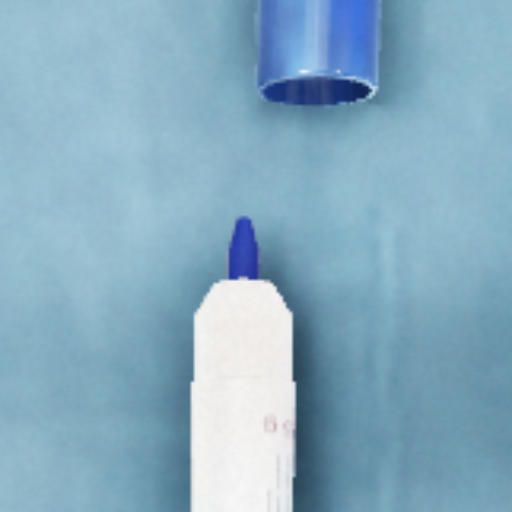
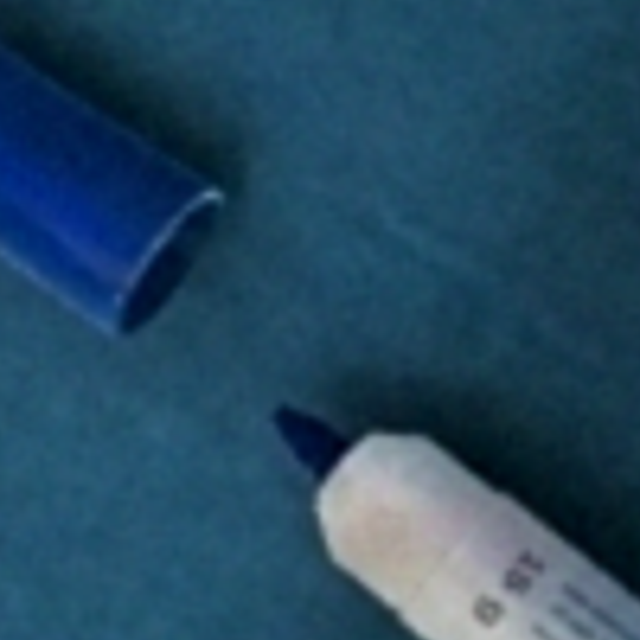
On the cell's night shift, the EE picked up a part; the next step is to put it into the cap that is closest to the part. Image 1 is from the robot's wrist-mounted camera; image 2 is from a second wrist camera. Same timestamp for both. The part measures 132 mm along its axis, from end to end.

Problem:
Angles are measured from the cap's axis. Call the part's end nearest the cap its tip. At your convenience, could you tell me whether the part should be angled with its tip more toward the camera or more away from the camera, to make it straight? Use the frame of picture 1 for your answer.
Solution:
Toward
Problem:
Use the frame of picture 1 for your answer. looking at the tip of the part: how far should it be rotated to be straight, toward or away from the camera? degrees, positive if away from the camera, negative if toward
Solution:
-7°
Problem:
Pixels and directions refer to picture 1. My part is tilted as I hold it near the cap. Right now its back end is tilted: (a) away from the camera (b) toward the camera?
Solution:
b
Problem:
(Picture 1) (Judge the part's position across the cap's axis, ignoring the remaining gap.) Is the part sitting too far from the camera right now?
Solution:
Yes
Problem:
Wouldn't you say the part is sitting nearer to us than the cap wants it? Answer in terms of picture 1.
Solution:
No
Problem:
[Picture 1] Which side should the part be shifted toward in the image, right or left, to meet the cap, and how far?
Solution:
Right, 9.1 mm
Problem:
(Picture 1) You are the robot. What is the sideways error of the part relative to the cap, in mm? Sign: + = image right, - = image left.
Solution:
-9.1 mm
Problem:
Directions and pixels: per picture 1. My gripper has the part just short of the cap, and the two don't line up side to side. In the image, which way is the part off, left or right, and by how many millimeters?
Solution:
Left, 9.1 mm
